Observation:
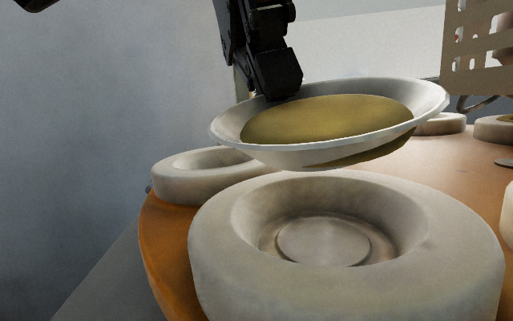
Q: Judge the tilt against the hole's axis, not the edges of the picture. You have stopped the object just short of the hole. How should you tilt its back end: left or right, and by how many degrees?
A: Right, 3.3°
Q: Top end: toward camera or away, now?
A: toward
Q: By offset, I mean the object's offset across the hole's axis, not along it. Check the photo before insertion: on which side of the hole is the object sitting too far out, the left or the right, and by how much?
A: The left, 1 mm
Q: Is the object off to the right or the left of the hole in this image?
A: The left
